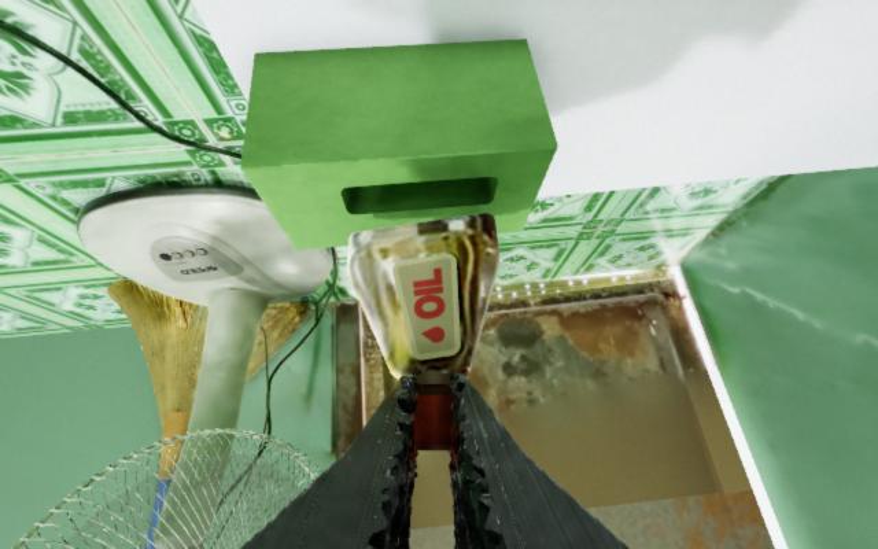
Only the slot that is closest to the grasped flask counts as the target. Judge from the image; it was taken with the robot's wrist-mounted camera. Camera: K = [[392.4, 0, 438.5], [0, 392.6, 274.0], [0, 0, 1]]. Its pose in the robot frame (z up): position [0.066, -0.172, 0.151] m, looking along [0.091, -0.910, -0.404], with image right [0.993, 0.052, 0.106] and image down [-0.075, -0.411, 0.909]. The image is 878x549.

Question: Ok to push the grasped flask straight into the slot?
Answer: Not yet. Twist the grasped flask 9° clockwise, as seen from its tail end. Then push it straight in.
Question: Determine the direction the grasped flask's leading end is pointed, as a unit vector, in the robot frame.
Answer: [0.02, -0.01, -1.00]
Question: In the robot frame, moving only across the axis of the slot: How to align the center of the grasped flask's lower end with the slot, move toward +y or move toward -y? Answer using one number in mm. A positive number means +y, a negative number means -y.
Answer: +1
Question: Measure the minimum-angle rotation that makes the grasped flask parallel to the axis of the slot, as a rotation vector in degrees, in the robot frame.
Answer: [1, 1, 0]
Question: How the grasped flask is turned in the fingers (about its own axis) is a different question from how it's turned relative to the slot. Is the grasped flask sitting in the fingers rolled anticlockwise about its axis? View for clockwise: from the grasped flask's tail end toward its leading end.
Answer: Yes
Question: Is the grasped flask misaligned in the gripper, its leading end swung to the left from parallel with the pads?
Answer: Yes
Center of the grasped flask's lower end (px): (422, 228)
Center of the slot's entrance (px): (420, 196)
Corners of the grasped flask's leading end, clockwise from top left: (347, 230), (493, 208), (493, 227), (358, 247)
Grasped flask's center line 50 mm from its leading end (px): (437, 405)
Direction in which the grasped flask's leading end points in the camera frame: [-0.09, -0.91, 0.41]
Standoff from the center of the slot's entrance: 11 mm
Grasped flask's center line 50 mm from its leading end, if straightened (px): (440, 405)
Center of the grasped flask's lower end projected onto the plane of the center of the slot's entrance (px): (419, 197)
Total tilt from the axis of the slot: 1°
